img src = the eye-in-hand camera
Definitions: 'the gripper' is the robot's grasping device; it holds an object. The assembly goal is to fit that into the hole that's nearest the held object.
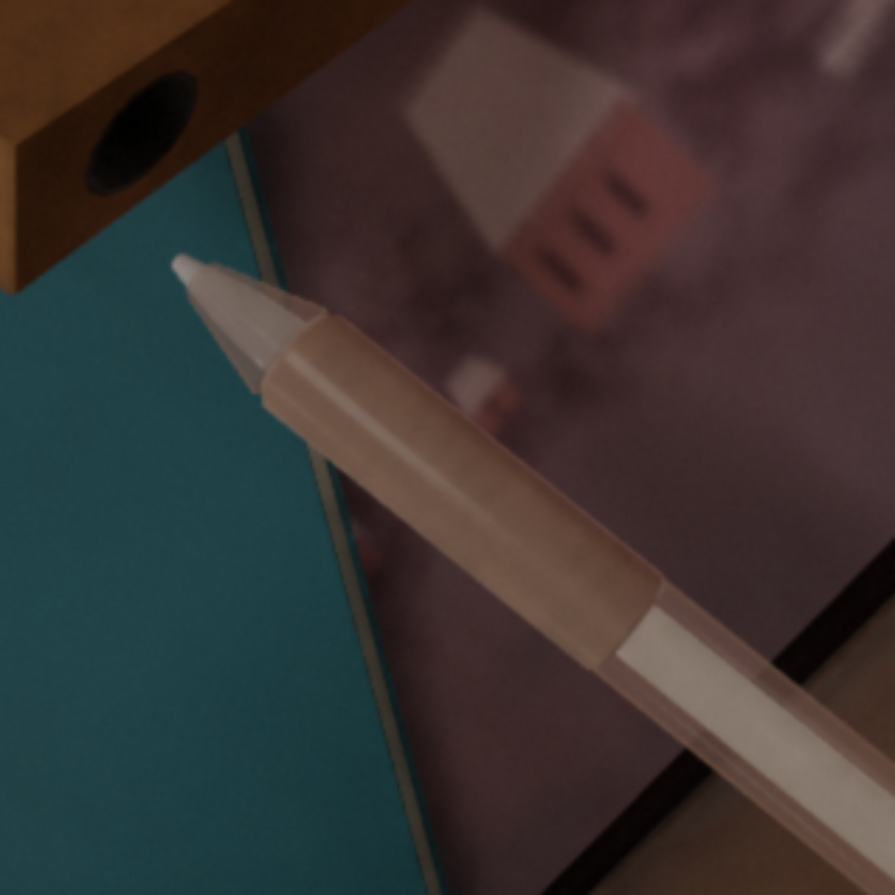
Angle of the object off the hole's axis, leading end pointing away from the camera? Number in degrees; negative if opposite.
-1

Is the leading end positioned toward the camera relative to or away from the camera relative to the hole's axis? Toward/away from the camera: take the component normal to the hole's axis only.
Away

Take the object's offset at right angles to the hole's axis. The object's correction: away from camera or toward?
Toward the camera.

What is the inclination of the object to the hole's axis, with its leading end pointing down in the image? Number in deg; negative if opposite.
1

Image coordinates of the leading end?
x=176, y=259

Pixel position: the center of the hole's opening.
x=143, y=134

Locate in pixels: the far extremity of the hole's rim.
x=163, y=153

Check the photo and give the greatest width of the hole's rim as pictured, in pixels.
137 px

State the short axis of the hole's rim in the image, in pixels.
57 px

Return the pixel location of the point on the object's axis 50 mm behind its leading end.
x=621, y=617

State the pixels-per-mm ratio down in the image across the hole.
11.9

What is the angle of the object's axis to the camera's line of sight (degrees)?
71 deg

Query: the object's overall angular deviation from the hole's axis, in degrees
1 deg

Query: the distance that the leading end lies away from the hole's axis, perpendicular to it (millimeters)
10 mm
